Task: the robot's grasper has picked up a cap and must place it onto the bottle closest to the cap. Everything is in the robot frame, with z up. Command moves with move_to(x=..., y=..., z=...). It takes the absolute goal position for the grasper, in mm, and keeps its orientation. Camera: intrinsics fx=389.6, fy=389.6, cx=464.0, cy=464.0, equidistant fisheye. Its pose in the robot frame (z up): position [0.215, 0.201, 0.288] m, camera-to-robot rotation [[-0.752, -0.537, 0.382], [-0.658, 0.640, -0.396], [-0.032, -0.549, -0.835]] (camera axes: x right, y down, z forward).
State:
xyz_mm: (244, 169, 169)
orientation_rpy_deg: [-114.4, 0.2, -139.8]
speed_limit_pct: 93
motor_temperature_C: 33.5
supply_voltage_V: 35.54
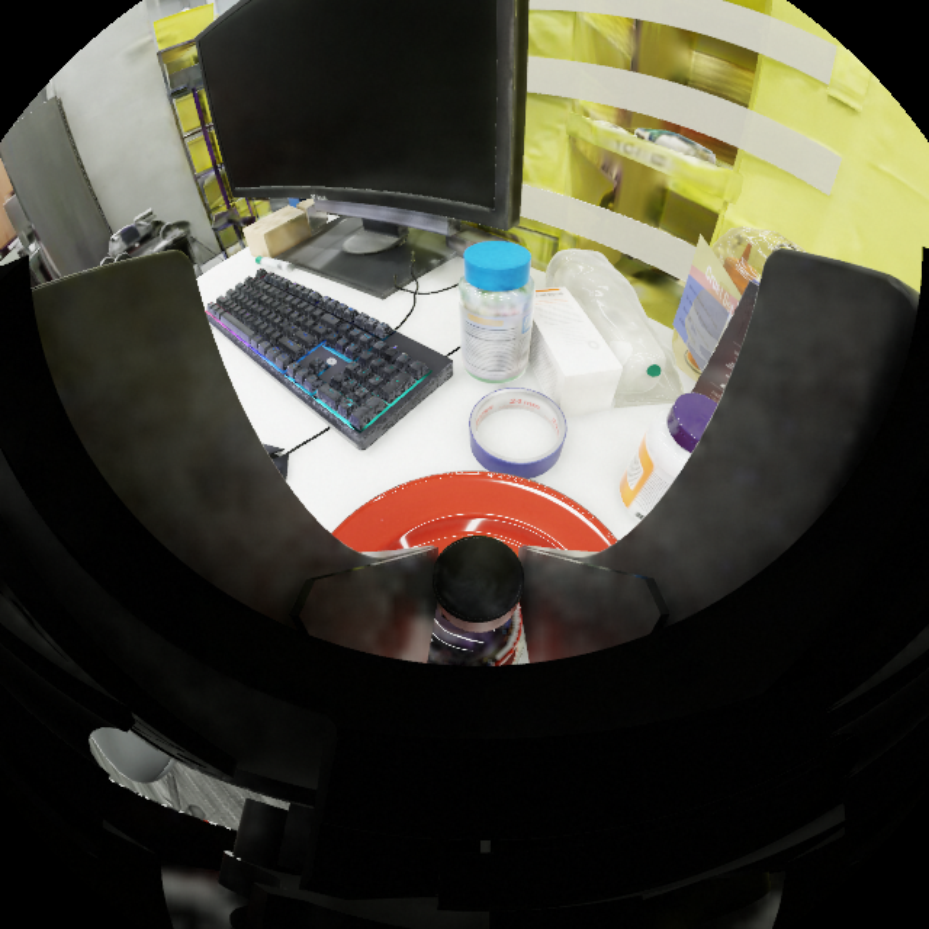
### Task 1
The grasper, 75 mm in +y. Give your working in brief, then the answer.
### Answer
Now at (244, 169, 169)
Move by (0, 75, 0)
x: 244 + 0 = 244
y: 169 + 75 = 244
z: 169 + 0 = 169
Answer: move_to(x=244, y=244, z=169)
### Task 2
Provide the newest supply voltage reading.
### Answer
35.54 V
